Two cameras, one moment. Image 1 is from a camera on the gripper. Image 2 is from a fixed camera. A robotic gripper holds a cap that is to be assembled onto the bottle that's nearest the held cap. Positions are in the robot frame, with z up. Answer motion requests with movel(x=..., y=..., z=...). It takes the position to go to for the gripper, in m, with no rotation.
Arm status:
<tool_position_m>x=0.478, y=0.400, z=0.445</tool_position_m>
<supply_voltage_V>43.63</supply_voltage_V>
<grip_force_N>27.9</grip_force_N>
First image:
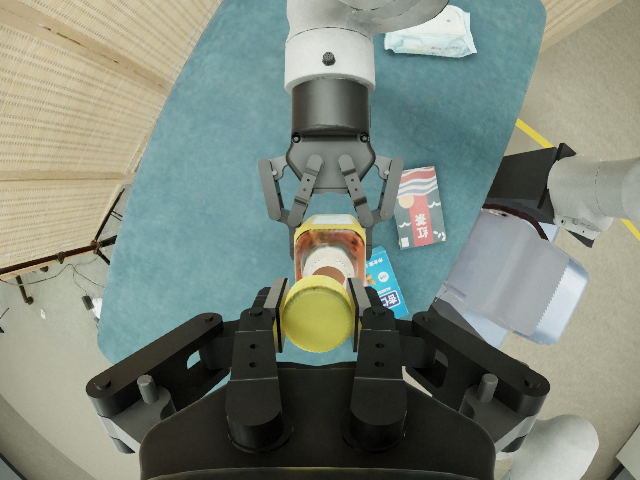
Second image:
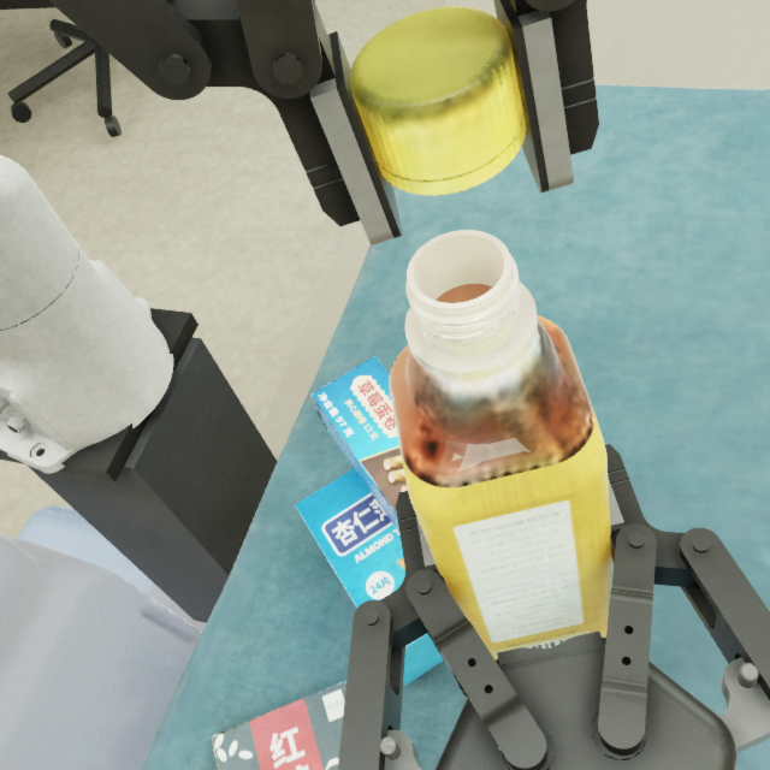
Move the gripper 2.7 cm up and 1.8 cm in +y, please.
movel(x=0.478, y=0.418, z=0.472)
